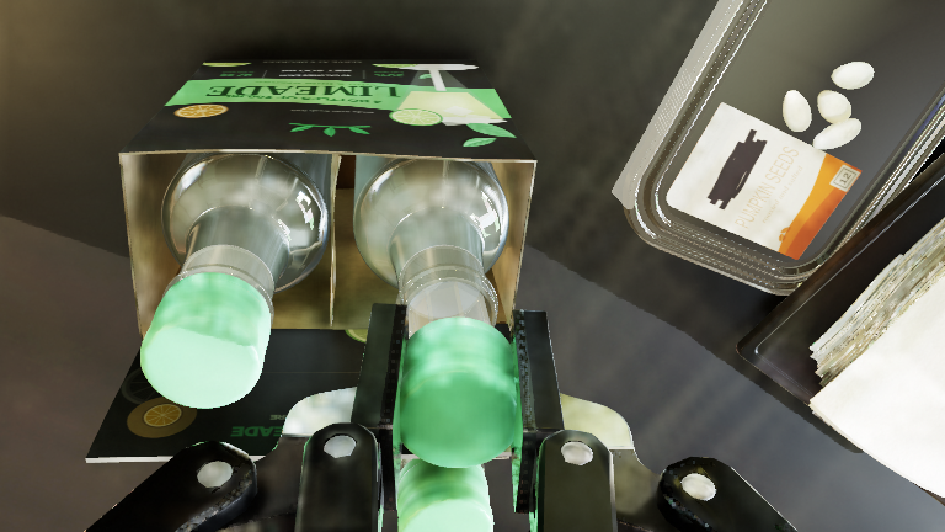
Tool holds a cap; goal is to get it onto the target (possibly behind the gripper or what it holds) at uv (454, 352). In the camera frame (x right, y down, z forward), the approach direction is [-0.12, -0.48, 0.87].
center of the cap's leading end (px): (457, 365)
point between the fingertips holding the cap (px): (459, 342)
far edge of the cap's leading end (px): (465, 411)
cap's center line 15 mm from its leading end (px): (457, 410)
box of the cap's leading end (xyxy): [399, 316, 515, 411]
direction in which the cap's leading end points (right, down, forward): [-0.02, -0.47, 0.88]
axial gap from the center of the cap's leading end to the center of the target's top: 8.8 mm
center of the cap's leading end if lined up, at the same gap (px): (458, 375)
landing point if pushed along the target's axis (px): (453, 342)
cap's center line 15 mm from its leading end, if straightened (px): (465, 411)
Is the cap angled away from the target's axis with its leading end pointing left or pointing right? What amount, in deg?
right, 6 deg
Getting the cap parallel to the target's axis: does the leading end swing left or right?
left
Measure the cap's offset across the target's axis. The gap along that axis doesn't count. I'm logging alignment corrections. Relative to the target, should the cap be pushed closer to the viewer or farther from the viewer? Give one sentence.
It should be pushed farther from the viewer.
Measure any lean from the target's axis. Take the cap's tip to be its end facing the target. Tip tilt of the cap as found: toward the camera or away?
As found, the tip is tilted 2° away from the camera.
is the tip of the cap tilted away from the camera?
yes
